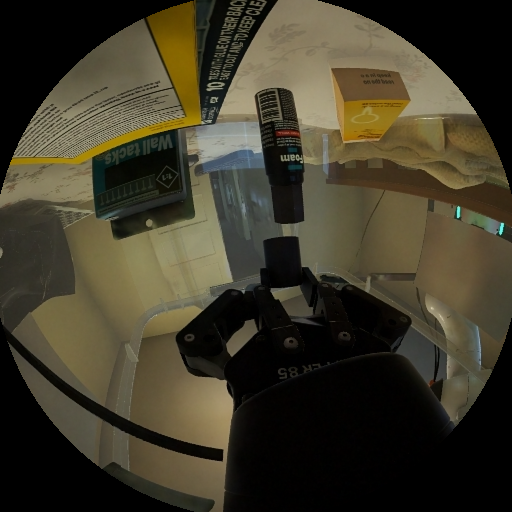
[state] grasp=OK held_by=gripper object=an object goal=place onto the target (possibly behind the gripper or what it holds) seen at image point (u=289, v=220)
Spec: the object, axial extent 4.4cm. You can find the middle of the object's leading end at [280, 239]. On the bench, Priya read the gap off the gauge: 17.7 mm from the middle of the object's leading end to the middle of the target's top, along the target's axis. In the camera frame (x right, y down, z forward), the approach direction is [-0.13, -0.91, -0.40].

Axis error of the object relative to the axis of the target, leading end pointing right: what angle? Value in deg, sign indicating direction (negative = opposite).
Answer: -2
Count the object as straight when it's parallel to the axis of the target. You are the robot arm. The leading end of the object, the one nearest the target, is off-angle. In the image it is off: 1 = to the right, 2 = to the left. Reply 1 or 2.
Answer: 2
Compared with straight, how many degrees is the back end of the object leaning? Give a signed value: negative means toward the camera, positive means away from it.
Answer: -28°
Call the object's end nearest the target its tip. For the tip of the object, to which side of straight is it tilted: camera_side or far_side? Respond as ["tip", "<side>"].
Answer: ["tip", "far_side"]
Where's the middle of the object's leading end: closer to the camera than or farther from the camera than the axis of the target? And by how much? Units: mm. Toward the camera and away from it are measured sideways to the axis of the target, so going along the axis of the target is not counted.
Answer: Unclear from this view: probably between 5.0 mm closer and 12.0 mm farther. I'd look again from closer, or from another side.
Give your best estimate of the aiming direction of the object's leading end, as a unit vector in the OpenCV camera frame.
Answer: [-0.10, -0.99, 0.07]
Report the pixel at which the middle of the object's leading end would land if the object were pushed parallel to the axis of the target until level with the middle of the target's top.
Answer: [278, 221]
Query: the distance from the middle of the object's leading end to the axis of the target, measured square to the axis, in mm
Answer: 10.5 mm
